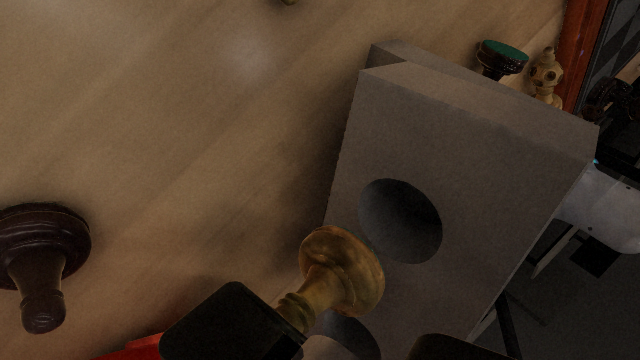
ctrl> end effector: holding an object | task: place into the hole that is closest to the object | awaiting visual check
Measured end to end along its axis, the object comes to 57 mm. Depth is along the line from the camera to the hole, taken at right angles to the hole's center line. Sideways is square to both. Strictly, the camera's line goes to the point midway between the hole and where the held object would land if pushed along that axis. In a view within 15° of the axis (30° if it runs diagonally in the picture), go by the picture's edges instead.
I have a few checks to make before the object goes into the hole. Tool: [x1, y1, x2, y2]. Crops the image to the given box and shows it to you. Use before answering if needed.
[230, 90, 500, 360]
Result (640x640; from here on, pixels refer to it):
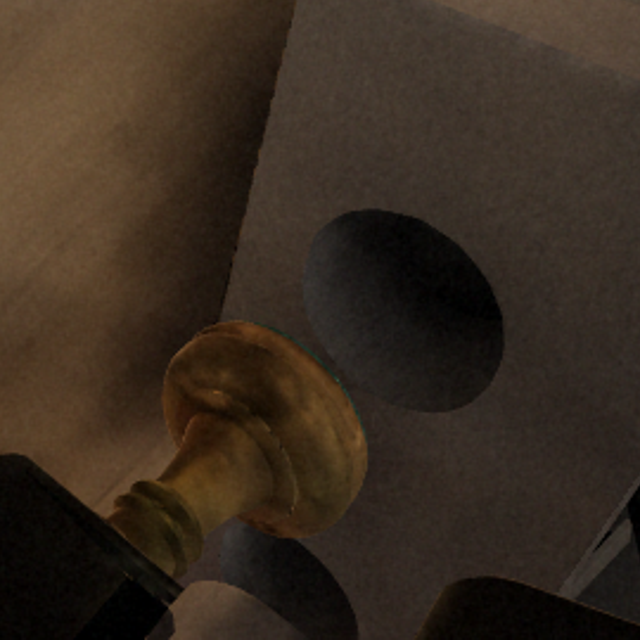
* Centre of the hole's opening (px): (394, 313)
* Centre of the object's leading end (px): (278, 411)
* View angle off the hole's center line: 38°
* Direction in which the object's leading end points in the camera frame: [0.62, -0.38, 0.69]
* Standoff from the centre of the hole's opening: 20.5 mm
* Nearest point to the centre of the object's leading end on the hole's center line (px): (325, 374)
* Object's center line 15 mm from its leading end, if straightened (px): (216, 466)
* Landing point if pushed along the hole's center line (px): (347, 349)
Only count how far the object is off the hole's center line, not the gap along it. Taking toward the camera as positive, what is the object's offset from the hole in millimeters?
-12.4 mm
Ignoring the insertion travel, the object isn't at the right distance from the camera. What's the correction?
Bring it closer to the camera.
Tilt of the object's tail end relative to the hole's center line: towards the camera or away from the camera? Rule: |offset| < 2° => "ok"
Away
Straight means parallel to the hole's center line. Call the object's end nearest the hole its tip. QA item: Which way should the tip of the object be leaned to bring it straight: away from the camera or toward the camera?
The tip should be leaned 3° away from the camera.
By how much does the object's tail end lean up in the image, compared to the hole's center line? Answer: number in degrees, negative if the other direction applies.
-2
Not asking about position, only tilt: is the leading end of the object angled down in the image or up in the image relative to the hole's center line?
Up
